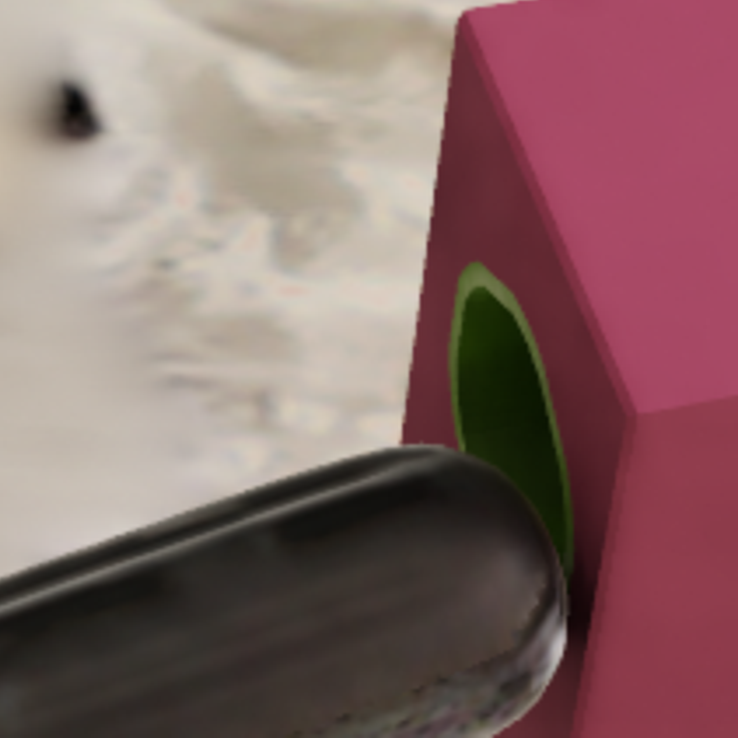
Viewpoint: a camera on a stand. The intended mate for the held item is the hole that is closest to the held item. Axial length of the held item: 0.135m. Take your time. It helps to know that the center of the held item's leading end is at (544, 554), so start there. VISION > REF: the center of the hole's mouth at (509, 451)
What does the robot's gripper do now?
Swing the held item's rear end 9 degrees up in the image and 4 degrees toward the camera, pivoting on its leading end. Move the held item 7 mm up in the image and 8 mm away from the camera. Then slide it straight in.
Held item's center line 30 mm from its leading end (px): (113, 710)
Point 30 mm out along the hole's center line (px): (75, 534)
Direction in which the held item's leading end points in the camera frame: [0.92, -0.31, 0.25]
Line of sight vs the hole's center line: 74 degrees
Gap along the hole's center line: 1 mm
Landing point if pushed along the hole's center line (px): (564, 550)
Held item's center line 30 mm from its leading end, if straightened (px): (100, 642)
